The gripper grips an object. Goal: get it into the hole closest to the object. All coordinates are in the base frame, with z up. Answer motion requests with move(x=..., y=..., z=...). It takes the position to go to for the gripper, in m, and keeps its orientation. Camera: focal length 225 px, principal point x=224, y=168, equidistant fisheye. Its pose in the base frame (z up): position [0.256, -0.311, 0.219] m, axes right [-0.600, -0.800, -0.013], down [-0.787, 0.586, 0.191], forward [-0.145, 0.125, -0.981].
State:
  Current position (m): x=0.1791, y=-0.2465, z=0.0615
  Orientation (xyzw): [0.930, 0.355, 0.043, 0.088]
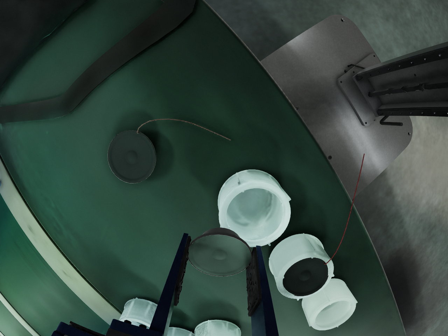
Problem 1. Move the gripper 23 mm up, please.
move(x=0.1791, y=-0.2465, z=0.0845)
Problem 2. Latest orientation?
[0.930, 0.355, 0.043, 0.088]
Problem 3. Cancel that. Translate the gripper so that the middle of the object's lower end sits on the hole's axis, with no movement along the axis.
move(x=0.1778, y=-0.2825, z=0.0615)
